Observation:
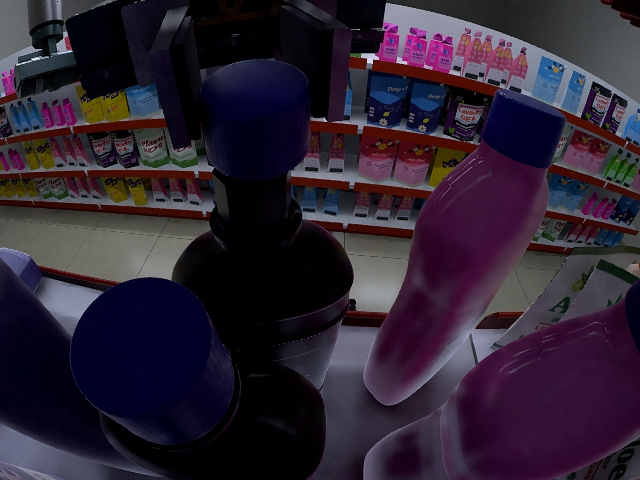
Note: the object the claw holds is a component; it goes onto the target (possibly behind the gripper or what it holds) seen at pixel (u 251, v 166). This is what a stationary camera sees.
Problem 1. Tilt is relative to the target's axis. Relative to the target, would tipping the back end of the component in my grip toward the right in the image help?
Yes

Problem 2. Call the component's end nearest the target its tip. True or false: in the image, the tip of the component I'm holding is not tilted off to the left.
True

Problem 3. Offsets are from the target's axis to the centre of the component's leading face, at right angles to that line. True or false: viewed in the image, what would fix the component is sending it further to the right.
False

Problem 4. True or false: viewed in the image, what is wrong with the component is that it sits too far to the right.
True

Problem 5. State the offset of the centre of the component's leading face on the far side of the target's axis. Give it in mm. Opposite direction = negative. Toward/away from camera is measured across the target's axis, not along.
+1

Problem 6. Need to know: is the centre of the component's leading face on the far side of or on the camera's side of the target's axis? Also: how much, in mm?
Far side, 1 mm

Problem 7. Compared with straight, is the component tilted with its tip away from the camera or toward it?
It's tilted with its tip away from the camera.

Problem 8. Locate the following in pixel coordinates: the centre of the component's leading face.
(257, 141)

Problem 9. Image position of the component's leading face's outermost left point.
(206, 147)

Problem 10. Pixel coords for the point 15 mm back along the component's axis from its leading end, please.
(254, 96)

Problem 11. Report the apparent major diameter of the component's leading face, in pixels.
103 px

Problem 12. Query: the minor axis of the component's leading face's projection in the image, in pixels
68 px

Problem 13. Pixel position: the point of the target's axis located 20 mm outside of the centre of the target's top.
(248, 99)

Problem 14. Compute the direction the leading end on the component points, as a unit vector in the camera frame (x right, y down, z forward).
[-0.09, 0.49, 0.87]

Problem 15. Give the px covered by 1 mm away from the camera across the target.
1.7

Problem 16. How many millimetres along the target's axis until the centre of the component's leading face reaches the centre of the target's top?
7 mm

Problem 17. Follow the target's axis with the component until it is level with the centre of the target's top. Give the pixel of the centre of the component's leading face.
(258, 164)

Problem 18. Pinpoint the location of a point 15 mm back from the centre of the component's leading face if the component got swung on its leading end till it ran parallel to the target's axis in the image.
(256, 89)

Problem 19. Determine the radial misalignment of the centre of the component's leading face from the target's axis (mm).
2 mm
